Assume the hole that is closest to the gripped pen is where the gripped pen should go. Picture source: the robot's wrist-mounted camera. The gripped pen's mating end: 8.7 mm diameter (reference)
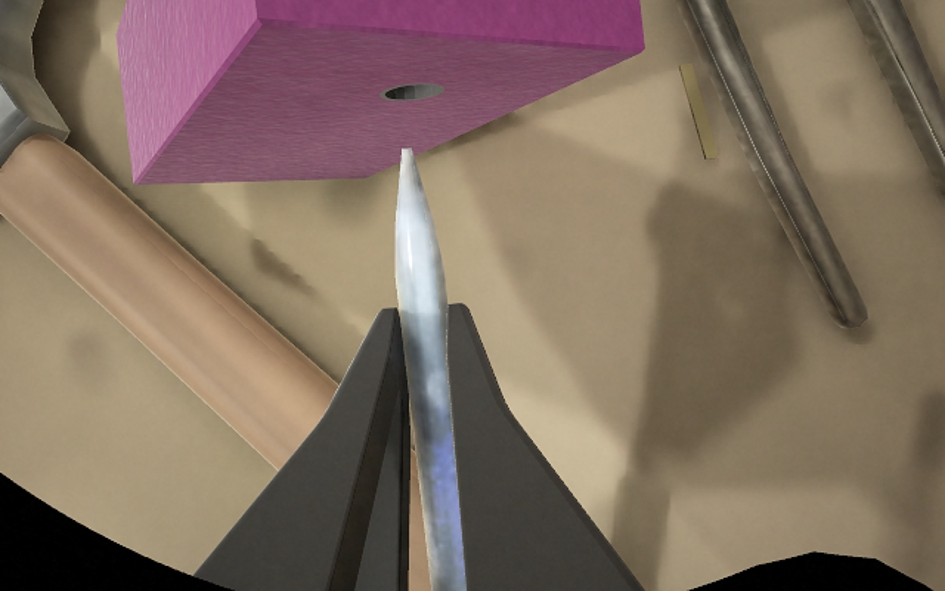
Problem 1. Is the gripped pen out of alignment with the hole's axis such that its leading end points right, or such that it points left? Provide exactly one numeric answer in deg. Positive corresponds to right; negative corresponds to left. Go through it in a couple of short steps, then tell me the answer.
Leading end at (406, 148)
50 mm back along its center line: (435, 416)
If it were straight, that would be at (439, 439)
The difference has a component of 2.7 px left
At about 5.57 px/mm, that's 2.7 / 5.57 = 0.5 mm
Its tail end leans asin(0.5 / 50) = 1° that way, so its leading end points right
=> 1
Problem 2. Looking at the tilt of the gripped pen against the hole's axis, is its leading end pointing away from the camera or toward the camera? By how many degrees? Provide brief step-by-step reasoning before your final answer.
If it were straight, the gripped pen would be seen about 80° from end-on
It's seen about 95° from end-on
Its tail end leans 95 - 80 = 15° away from the camera, so its leading end points toward the camera
=> 15° toward
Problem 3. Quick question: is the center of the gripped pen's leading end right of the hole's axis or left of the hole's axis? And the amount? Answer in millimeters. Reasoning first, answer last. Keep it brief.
Leading end at (406, 148), hole at (411, 92)
Gap along the axis ≈ 9.9 mm
Pushed straight in, it lands at (400, 90)
Its miss has a component of 11.6 px left
Scale that way ≈ 5.84 px/mm
Offset = 11.6 / 5.84 = 2.0 mm
=> 2.0 mm left
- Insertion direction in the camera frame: [-0.11, -0.99, -0.01]
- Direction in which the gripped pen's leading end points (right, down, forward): [-0.08, -0.96, -0.28]
